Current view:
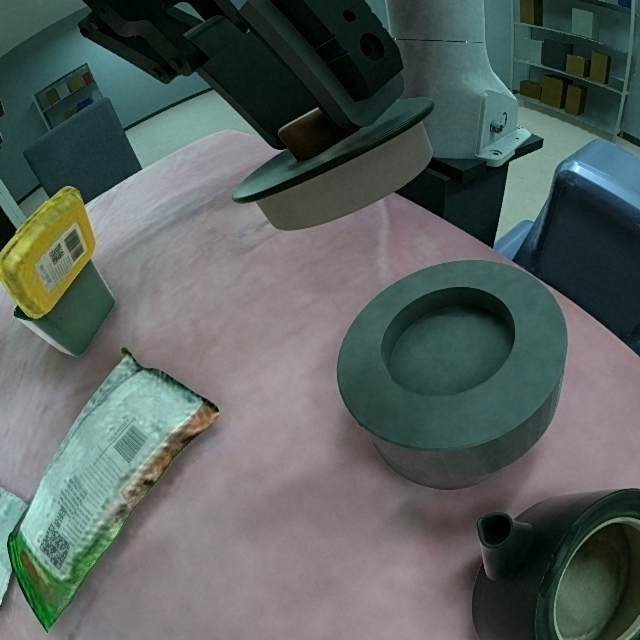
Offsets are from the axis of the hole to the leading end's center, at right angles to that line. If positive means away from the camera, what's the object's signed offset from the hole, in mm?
-7.1 mm
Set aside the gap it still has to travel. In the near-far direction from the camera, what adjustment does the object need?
Move it farther from the camera.
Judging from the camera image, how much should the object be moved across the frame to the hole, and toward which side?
10.3 mm toward the right
